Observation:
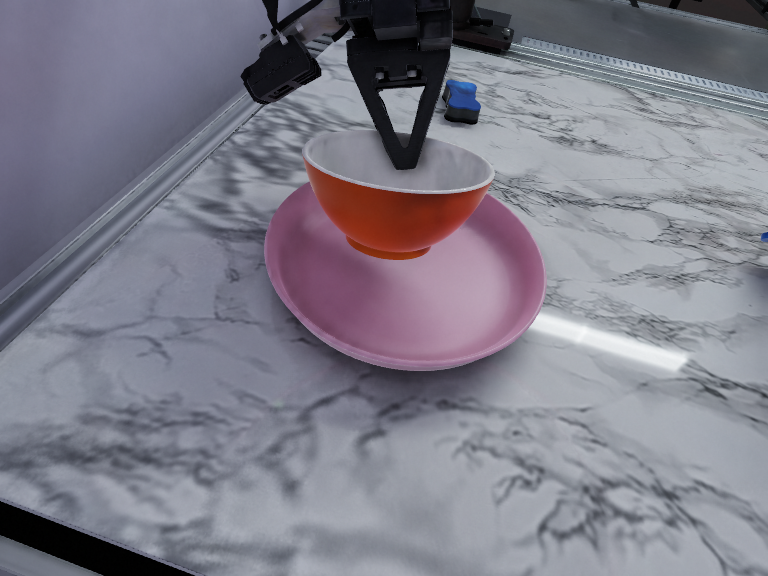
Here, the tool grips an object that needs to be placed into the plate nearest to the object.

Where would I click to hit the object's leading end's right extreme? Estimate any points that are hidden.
[431, 244]

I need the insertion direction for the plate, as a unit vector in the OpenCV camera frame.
[-0.12, 0.66, 0.74]

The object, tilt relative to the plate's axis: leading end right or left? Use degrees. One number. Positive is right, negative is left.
3

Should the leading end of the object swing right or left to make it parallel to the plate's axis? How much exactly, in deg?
3° left

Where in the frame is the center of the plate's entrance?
[408, 243]

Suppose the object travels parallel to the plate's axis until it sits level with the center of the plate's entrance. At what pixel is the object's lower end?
[387, 247]

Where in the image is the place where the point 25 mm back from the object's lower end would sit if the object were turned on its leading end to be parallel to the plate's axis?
[393, 209]

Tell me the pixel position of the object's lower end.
[388, 238]

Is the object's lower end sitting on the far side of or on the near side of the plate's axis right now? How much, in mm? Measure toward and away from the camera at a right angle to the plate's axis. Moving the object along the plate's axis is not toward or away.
8.4 mm to the near side

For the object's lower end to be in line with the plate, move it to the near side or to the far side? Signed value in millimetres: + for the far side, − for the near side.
8.4

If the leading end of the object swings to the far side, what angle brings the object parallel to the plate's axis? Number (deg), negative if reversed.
15

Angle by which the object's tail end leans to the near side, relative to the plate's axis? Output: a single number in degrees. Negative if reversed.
-15

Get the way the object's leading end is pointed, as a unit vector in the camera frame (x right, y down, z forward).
[-0.11, 0.83, 0.54]

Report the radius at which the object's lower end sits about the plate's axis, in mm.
16.6
